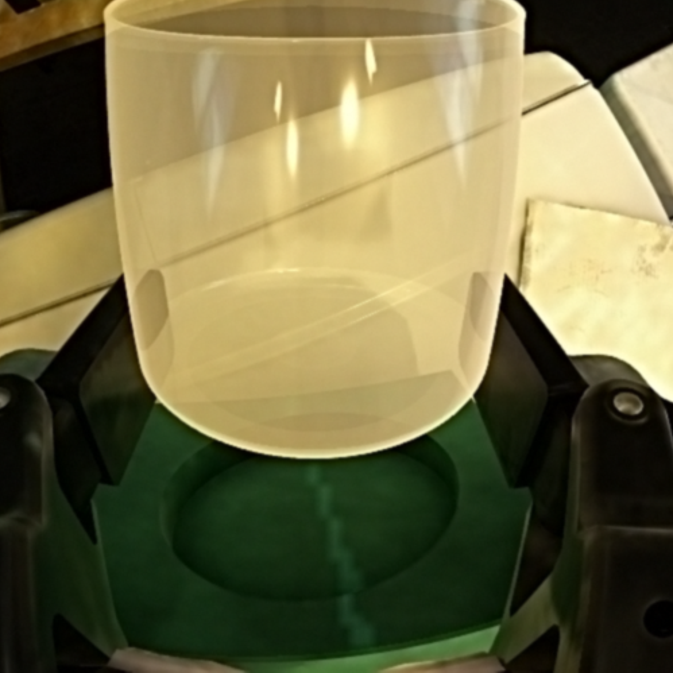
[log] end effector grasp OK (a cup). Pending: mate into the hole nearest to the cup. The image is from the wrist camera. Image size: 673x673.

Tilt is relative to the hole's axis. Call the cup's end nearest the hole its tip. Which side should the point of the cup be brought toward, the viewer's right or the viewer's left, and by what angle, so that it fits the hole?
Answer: The viewer's right, 6.5°
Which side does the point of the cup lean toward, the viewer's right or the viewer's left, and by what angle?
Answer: The viewer's left, 6.5°
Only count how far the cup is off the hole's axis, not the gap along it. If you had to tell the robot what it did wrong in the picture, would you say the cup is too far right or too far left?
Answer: I'd say it's too far right.
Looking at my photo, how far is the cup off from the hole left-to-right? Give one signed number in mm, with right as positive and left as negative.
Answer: +6 mm
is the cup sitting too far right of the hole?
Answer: yes
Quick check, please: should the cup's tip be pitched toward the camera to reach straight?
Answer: Yes
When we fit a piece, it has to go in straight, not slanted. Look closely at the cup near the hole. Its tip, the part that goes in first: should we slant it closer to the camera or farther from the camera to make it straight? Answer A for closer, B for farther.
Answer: A
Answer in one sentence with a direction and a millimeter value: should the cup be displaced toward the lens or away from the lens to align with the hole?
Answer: It should be displaced 7 mm away from the lens.
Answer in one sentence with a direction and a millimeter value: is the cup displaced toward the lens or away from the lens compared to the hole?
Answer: It is displaced 7 mm toward the lens.
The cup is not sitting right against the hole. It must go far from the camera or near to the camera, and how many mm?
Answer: Far from the camera, by 7 mm.
